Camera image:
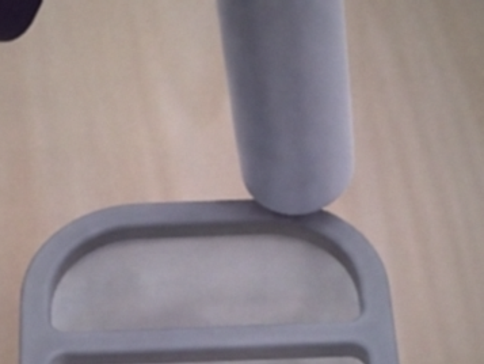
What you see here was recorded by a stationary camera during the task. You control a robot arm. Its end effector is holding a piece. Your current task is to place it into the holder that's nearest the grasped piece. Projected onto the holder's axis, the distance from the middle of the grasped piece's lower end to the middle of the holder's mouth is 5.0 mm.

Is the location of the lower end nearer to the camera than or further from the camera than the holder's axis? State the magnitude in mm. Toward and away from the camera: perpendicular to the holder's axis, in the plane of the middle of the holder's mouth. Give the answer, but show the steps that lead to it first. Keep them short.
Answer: Lower end at (297, 171), holder at (203, 271)
Gap along the axis ≈ 5.0 mm
Pushed straight in, it lands at (297, 186)
Its miss has a component of 87.0 px further from the camera
Scale that way ≈ 3.57 px/mm
Offset = 87.0 / 3.57 = 24.4 mm
Final answer: 24.4 mm further
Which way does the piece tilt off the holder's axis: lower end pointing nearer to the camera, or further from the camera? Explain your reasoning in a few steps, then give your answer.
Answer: If it were straight, the piece would be seen about 42° from end-on
It's seen about 37° from end-on
Its tail end leans 42 - 37 = 5° nearer to the camera, so its lower end points further from the camera
Final answer: Further
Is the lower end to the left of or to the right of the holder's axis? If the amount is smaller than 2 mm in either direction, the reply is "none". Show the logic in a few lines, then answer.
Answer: Lower end at (297, 171), holder at (203, 271)
Gap along the axis ≈ 5.0 mm
Pushed straight in, it lands at (297, 186)
Its miss has a component of 91.8 px to the right
Scale that way ≈ 4.66 px/mm
Offset = 91.8 / 4.66 = 19.7 mm
Final answer: Right
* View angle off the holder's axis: 39°
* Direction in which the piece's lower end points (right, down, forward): [0.13, 0.56, 0.82]
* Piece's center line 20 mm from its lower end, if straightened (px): (300, 107)
